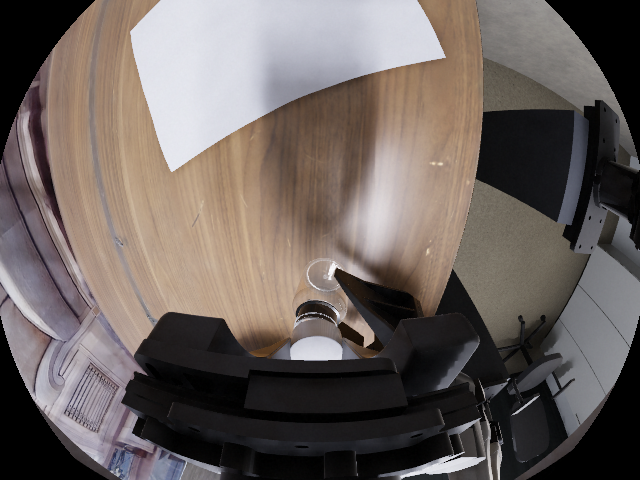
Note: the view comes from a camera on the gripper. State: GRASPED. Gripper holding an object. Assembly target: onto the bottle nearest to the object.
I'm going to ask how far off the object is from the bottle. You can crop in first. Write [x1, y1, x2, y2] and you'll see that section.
[270, 290, 370, 390]
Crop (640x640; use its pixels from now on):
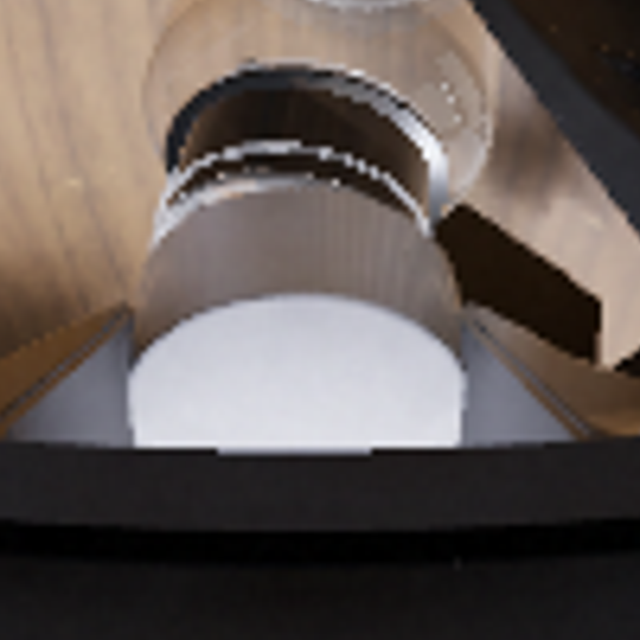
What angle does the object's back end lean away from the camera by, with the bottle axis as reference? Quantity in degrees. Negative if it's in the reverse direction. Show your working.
If it were straight, the object would be seen about 52° from end-on
It's seen about 43° from end-on
Its back end leans 52 - 43 = 9° nearer to the camera, so its leading end points further from the camera
Answer: -9
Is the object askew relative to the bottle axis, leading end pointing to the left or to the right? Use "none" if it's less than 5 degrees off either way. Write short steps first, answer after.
Leading end at [303, 307]
10 mm back along its center line: [304, 367]
If it were straight, that would be at [291, 374]
The difference has a component of 11.1 px to the right
At about 9.06 px/mm, that's 11.1 / 9.06 = 1.2 mm
Its back end leans asin(1.2 / 10) = 7° that way, so its leading end points to the left
Answer: left
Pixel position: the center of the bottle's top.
[285, 276]
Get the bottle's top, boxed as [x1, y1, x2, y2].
[150, 181, 425, 359]
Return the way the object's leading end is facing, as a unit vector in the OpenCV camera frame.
[-0.02, -0.32, 0.95]
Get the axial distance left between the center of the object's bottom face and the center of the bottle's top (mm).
4.4
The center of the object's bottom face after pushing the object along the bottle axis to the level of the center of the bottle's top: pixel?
[308, 279]
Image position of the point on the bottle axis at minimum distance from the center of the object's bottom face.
[280, 304]
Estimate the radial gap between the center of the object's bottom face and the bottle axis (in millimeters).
2.7
